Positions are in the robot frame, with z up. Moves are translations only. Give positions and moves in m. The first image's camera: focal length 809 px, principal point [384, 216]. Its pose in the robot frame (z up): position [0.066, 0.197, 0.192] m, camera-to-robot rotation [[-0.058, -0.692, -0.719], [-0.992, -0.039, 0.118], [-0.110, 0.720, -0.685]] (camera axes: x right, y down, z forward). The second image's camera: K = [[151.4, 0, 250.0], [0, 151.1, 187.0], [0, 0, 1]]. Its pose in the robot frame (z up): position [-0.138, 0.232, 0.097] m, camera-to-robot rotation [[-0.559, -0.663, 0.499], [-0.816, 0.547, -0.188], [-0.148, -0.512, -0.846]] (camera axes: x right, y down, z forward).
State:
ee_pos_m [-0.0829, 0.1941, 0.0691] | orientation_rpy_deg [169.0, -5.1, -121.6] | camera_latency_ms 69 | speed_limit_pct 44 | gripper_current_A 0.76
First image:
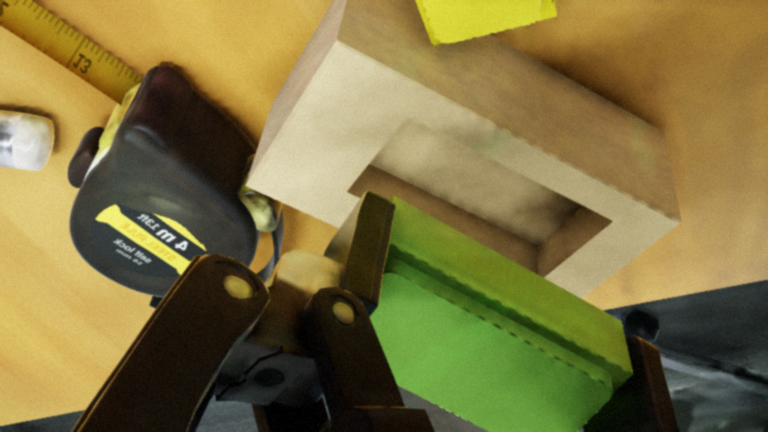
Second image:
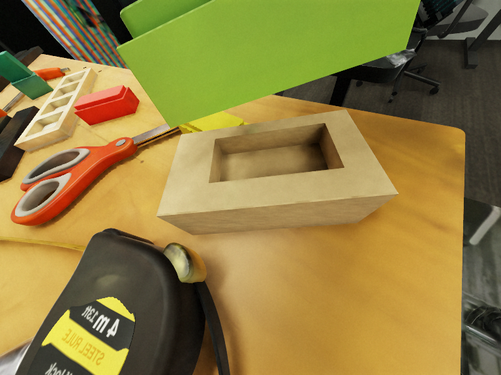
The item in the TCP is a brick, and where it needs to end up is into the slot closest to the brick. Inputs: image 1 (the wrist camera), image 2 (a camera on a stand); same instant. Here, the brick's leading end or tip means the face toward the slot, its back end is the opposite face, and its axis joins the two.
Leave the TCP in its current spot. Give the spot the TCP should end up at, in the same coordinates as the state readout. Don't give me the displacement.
[-0.0829, 0.1941, 0.0691]
